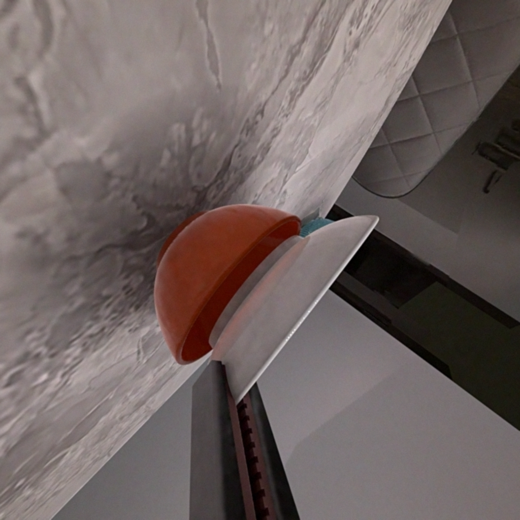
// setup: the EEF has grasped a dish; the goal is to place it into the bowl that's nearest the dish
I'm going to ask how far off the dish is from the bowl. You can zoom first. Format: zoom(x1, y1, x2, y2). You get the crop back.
zoom(90, 120, 390, 420)
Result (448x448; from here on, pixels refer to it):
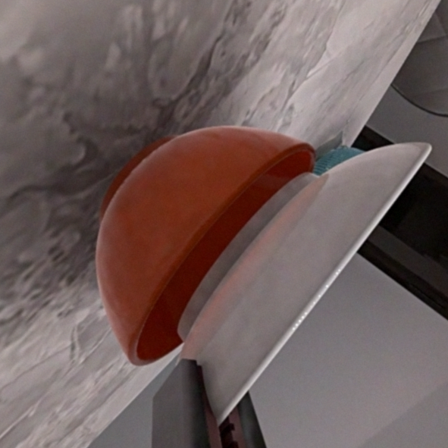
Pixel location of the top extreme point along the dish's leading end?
[312, 178]
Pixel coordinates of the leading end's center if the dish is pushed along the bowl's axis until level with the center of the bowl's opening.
[243, 249]
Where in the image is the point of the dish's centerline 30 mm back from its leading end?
[305, 300]
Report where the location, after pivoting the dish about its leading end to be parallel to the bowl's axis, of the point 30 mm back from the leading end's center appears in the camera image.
[305, 299]
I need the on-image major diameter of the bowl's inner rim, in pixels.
267 px
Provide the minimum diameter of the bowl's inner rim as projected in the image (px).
59 px
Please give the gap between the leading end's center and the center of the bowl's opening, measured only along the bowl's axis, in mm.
4.0 mm
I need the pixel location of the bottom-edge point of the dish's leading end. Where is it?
[183, 335]
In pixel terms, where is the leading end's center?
[250, 254]
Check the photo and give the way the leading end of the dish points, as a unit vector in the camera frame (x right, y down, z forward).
[-0.76, -0.60, 0.24]
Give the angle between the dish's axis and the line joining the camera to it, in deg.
80 degrees
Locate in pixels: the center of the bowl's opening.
[235, 257]
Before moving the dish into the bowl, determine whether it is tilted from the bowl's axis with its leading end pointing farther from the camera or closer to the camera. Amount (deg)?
closer, 1 degree
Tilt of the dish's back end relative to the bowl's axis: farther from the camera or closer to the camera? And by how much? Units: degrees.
farther, 1 degree
